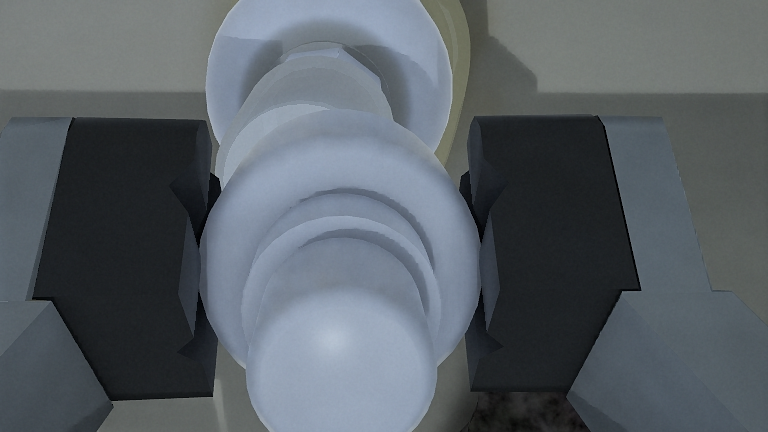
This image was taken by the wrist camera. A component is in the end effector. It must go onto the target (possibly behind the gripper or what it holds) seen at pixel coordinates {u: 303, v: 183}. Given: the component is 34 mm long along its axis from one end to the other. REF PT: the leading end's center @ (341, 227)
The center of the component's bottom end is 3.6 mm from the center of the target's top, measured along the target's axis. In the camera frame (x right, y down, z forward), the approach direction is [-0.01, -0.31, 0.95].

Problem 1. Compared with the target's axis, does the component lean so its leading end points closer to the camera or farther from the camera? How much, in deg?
Farther, 5°
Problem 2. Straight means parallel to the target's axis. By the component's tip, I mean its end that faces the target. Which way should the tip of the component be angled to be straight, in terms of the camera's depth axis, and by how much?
Toward the camera, 5°
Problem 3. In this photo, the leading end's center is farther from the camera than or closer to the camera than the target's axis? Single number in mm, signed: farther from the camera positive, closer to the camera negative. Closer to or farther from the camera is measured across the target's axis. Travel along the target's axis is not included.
2.4
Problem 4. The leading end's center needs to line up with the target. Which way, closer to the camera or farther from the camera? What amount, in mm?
Closer, 2.4 mm
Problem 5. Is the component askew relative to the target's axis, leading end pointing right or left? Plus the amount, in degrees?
Left, 1°
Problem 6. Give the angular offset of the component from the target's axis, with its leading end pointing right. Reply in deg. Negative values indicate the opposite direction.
-1
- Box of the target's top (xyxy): [218, 99, 388, 262]
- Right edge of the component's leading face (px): (456, 248)
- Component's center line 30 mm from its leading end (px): (341, 353)
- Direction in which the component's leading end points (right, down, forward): [-0.05, -0.23, 0.97]
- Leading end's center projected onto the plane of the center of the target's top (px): (342, 215)
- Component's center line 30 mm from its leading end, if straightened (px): (322, 389)
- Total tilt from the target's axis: 5°
